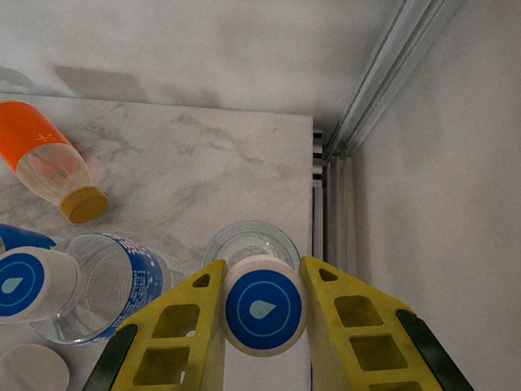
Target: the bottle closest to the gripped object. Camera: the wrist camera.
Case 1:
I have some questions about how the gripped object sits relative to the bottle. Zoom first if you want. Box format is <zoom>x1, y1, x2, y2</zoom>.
<zoom>140, 141, 390, 391</zoom>
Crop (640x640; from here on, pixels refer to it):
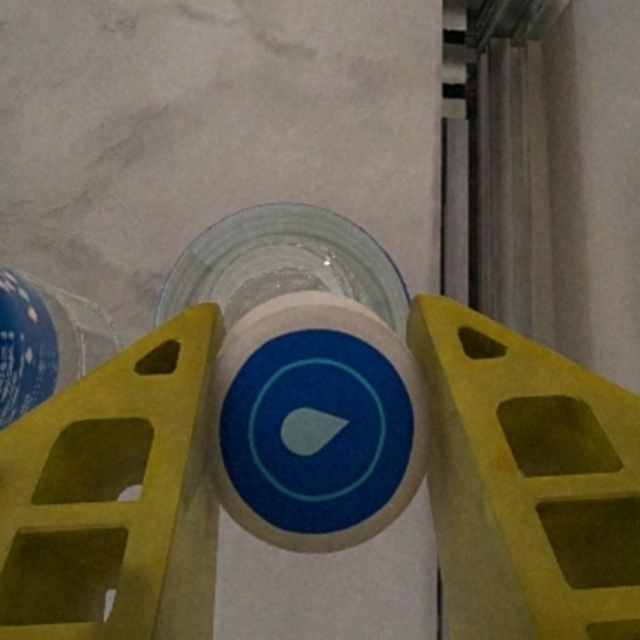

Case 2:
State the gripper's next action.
Tilt the gripped object's upper end 2° left and 12° up in the image, pivoting on its leading end. Shift the gripped object 5.4 mm left and 13.1 mm up in the image. Then push it straight on.

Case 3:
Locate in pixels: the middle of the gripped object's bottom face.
[311, 398]

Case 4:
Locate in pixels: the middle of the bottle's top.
[277, 312]

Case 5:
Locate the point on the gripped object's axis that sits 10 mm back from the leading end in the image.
[314, 417]

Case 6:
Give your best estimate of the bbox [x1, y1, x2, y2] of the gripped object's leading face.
[205, 290, 415, 510]

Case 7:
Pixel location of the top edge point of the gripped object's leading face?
[311, 290]

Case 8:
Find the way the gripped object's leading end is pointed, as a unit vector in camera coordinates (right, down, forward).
[-0.05, 0.13, 0.99]

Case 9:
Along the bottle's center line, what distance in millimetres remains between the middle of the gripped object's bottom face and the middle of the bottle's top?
Can't tell exactly from nearly end-on: probably 1 to 14 mm. A side view would settle it.

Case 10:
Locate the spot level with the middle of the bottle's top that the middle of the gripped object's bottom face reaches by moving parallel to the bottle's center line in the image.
[310, 396]

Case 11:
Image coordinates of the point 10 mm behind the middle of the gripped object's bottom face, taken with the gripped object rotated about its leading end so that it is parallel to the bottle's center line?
[312, 400]
